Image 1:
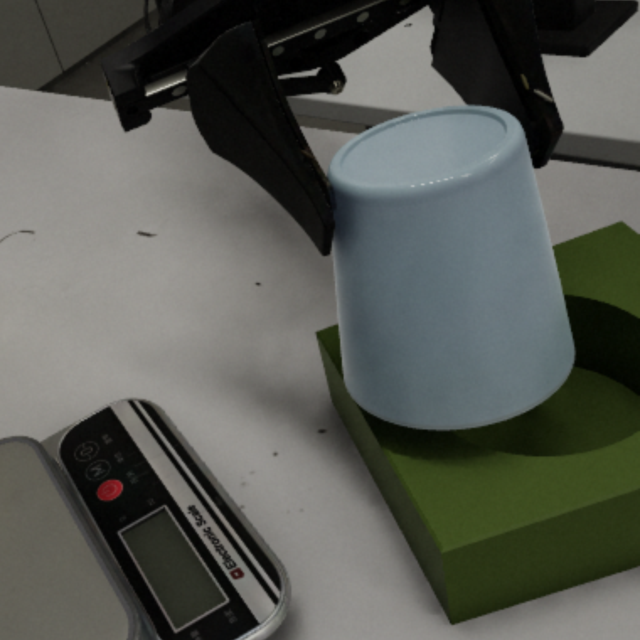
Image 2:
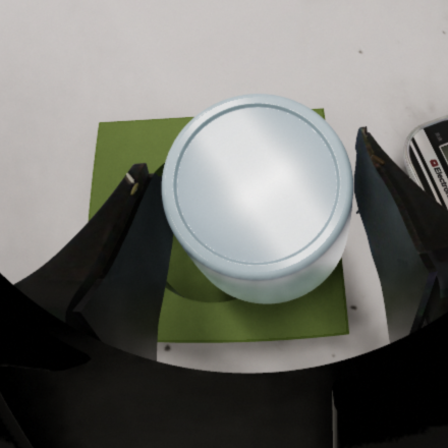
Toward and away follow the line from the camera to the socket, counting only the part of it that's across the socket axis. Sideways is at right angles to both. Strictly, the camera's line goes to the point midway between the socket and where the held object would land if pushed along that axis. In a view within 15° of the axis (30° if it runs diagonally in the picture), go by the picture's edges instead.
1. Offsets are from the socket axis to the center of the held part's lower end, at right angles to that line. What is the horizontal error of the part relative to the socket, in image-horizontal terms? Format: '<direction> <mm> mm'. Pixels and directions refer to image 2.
right 24 mm
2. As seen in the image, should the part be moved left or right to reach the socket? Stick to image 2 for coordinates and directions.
Left
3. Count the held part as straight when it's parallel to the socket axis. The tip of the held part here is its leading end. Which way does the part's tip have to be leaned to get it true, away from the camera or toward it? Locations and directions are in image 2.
Toward
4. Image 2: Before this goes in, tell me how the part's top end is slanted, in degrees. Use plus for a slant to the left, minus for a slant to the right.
+2°
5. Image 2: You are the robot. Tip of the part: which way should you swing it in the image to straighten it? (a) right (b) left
b
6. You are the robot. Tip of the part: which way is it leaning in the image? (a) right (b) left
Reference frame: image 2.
a
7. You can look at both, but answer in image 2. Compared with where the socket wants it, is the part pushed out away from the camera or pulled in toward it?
Pulled in
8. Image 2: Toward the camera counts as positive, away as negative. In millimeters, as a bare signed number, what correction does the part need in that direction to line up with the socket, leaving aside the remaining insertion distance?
-13
